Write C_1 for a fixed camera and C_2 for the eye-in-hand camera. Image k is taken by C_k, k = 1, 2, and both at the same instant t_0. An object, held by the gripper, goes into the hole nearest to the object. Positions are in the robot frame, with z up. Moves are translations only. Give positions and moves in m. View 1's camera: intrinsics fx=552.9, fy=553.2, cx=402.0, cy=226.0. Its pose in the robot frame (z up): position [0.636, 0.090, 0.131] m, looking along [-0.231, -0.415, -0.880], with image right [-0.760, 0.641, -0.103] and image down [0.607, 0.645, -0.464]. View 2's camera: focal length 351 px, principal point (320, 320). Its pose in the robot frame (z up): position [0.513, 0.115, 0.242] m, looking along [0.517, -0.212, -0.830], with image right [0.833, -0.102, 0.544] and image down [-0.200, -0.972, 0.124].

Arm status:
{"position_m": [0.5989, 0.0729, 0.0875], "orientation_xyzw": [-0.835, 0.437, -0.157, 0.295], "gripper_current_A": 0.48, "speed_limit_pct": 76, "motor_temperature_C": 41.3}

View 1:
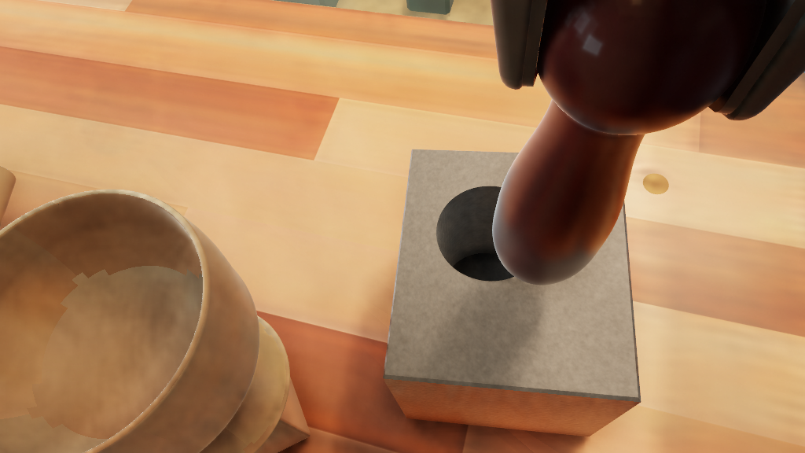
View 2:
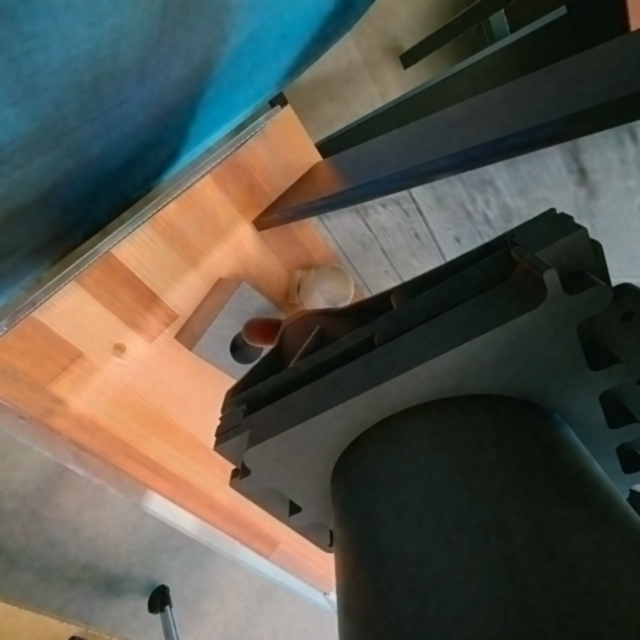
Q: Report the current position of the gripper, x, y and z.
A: [0.5989, 0.0729, 0.0875]
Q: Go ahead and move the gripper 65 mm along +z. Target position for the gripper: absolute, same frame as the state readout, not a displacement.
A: [0.5989, 0.0729, 0.1525]
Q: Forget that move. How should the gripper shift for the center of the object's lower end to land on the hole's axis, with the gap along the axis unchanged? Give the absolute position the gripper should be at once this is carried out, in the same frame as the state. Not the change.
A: [0.5983, 0.0594, 0.0875]
